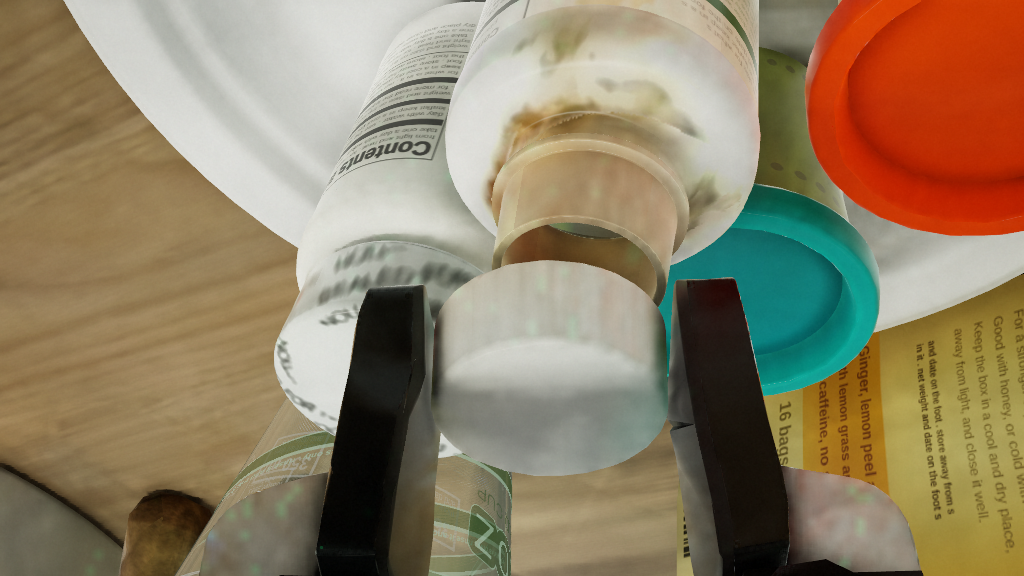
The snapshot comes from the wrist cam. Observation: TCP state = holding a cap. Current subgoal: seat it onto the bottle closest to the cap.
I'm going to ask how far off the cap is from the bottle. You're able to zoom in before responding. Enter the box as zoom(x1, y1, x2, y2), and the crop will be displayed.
zoom(270, 70, 710, 510)
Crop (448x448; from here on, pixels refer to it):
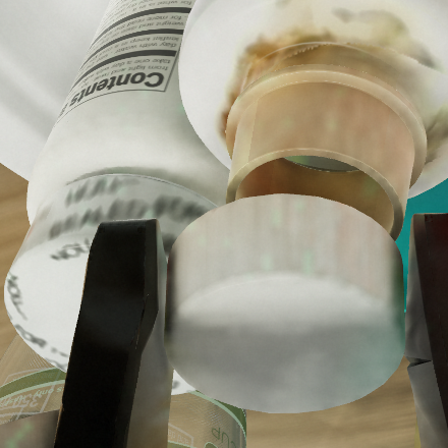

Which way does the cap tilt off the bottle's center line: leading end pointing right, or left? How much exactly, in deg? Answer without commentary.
Left, 8°

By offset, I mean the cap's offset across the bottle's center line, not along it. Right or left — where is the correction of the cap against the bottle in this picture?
Right

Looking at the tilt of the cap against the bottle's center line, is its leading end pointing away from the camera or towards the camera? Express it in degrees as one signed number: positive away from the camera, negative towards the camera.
1

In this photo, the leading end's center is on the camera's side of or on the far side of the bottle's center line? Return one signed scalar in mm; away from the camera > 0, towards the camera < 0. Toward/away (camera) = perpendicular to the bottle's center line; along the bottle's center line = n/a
2.0

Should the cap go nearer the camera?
Yes

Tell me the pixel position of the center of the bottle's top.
[313, 213]

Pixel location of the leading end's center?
[284, 271]

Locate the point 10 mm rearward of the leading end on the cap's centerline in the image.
[284, 342]

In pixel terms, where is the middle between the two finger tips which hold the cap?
[283, 262]

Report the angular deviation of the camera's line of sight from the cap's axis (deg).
51°

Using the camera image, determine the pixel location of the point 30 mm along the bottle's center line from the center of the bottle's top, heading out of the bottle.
[273, 431]

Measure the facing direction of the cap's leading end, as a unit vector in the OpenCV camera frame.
[0.03, -0.75, 0.66]

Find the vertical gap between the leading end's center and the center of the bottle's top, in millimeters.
7.8 mm

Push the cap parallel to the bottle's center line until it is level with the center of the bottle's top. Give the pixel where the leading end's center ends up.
[294, 221]

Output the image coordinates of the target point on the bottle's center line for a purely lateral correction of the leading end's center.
[304, 263]
